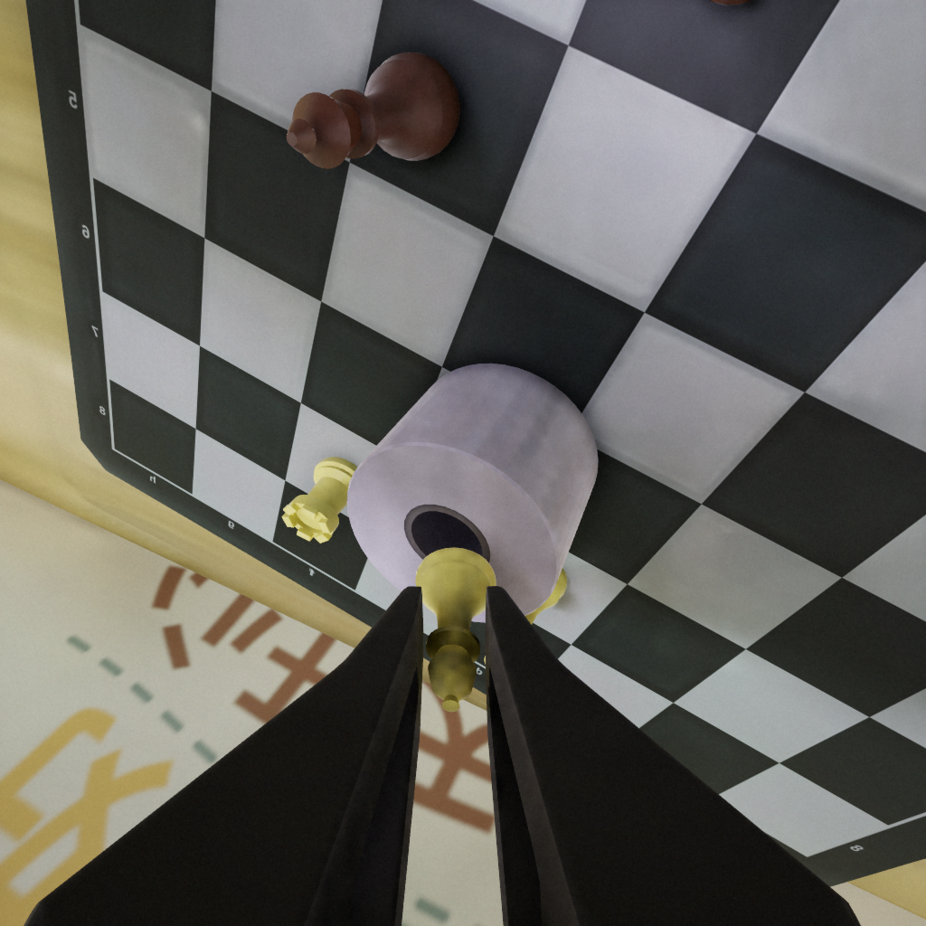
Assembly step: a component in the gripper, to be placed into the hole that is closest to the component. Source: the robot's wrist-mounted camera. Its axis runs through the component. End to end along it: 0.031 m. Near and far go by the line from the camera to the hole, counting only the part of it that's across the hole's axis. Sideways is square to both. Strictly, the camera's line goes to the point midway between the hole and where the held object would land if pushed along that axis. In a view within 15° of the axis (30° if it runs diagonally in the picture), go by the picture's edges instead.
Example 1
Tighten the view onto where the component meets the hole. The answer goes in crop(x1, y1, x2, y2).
crop(280, 450, 640, 810)
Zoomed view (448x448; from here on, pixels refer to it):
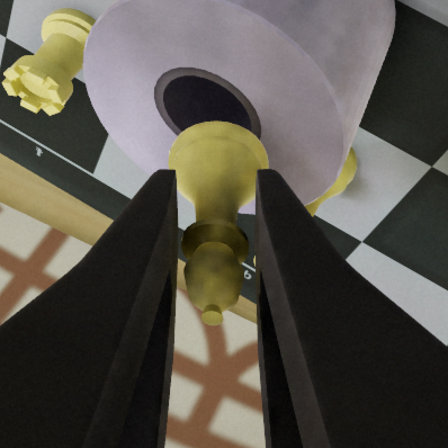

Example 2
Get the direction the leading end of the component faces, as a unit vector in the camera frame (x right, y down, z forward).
[-0.01, -0.50, 0.87]

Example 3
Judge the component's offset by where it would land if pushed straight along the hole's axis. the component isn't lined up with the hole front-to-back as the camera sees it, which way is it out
forward, toward the camera

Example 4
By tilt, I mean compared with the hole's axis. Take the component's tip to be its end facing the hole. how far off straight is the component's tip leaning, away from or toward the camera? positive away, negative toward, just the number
+15.3°

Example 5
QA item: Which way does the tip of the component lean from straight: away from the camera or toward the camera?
The tip leans 15.3° away from the camera.

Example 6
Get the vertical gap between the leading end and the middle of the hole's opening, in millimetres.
9.5

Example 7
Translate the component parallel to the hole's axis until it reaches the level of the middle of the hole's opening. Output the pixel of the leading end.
(239, 121)

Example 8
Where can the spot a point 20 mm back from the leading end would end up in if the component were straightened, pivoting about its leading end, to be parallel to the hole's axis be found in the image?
(166, 251)

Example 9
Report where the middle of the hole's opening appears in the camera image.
(206, 113)

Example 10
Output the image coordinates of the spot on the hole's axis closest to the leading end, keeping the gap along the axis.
(184, 149)

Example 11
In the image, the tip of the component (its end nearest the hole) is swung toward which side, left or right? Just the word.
left

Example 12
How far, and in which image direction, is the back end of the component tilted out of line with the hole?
18.4° to the right

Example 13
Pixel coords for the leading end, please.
(218, 158)
